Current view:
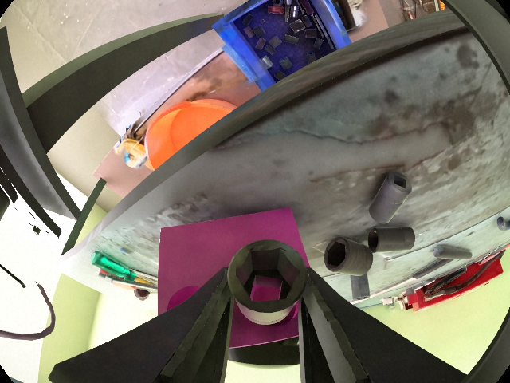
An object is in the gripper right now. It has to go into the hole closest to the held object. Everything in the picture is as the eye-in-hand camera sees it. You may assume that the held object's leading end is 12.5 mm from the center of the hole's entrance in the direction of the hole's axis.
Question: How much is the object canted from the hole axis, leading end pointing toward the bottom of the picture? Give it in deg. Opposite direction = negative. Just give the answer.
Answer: +2
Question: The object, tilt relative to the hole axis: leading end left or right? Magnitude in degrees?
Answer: Left, 1 degree
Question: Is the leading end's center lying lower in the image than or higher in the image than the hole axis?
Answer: Lower
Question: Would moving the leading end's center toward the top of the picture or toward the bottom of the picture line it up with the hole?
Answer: Up
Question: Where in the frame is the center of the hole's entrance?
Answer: (273, 299)
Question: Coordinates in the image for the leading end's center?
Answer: (265, 298)
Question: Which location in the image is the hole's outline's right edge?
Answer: (300, 298)
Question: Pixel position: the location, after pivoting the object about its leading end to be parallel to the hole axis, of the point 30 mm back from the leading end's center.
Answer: (265, 282)
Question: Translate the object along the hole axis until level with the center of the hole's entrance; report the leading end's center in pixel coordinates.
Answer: (265, 302)
